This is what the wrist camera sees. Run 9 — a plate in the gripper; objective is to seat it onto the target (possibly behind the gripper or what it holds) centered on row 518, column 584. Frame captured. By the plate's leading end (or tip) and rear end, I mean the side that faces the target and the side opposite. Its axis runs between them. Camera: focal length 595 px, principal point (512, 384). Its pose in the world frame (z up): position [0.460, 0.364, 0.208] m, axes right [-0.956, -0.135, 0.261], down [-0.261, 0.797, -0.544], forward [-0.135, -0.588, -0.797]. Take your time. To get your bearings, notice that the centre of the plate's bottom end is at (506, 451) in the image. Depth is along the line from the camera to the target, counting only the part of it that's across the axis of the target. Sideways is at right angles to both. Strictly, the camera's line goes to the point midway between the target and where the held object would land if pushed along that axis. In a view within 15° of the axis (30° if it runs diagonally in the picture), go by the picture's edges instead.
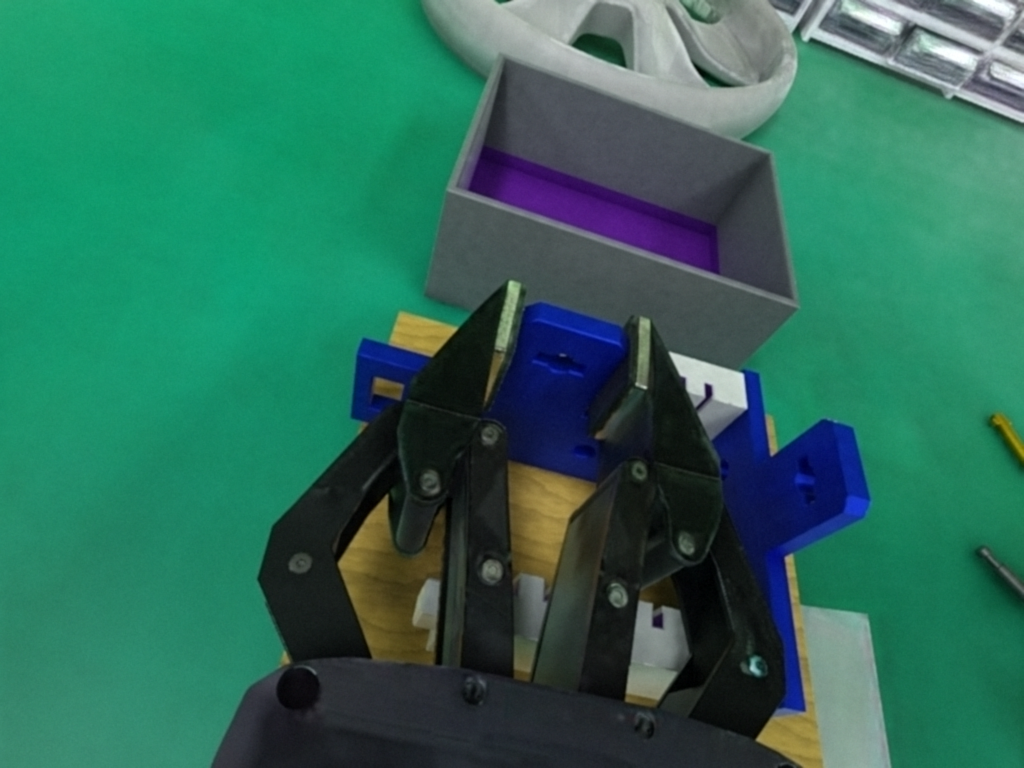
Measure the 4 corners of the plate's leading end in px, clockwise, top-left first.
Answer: (355, 402), (650, 482), (650, 498), (349, 418)

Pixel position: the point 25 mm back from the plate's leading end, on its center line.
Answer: (529, 412)

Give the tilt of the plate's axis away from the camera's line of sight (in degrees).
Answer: 31 deg

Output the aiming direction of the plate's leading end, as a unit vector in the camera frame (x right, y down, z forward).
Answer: [-0.27, 0.55, 0.79]

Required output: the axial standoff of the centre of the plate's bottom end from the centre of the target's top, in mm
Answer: 2.8 mm

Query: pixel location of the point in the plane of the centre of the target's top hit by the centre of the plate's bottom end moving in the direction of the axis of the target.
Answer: (504, 455)

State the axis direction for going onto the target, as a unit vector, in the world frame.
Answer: [0.00, 0.00, -1.00]

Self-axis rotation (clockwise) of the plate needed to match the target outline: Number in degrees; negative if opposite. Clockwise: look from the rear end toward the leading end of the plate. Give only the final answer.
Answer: 0

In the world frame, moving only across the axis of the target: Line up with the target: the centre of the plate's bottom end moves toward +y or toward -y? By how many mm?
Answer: +y, 14.8 mm

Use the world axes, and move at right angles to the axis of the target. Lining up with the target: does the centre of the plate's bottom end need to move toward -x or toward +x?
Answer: -x

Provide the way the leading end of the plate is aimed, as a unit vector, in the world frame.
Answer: [0.00, 0.01, -1.00]

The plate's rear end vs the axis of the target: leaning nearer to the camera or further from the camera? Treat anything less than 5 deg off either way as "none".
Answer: none
